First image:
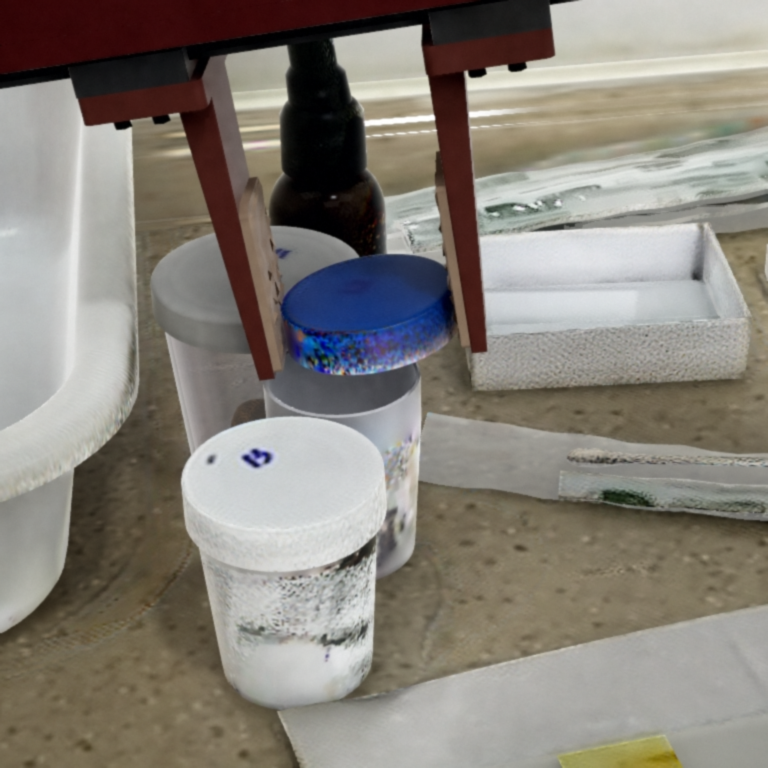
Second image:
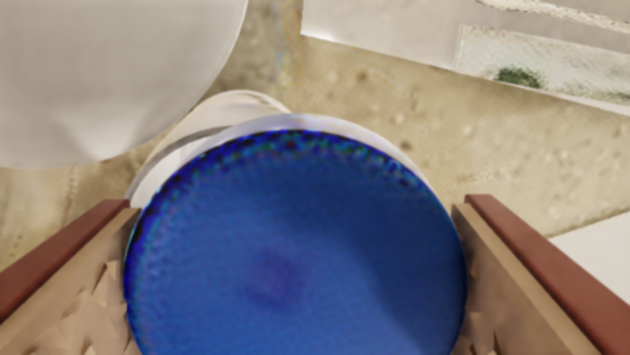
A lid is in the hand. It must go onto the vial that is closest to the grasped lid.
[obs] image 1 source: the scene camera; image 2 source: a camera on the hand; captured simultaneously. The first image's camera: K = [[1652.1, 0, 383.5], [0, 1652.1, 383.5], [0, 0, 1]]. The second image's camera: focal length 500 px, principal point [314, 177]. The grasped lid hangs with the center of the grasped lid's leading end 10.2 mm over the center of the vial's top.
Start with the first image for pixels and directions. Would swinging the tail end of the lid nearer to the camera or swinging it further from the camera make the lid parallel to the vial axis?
nearer
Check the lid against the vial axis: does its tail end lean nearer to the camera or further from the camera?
further
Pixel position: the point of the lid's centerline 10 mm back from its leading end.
[366, 293]
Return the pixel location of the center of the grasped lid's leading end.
[374, 332]
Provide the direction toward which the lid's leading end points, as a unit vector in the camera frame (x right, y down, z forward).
[0.16, 0.86, 0.47]
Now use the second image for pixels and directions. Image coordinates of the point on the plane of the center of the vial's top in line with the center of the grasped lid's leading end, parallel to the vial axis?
[291, 230]
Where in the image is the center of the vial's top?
[240, 242]
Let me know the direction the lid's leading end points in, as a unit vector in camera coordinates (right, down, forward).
[0.00, -0.29, 0.96]
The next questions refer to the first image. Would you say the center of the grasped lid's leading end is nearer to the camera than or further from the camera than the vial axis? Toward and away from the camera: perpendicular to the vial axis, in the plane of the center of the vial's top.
further
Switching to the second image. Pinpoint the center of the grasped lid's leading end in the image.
[298, 261]
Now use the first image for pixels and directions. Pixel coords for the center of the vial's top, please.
[341, 374]
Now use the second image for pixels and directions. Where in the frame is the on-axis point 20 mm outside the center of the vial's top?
[239, 319]
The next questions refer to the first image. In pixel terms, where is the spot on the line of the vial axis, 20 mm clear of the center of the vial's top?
[337, 298]
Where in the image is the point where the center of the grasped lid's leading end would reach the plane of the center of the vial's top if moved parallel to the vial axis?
[375, 370]
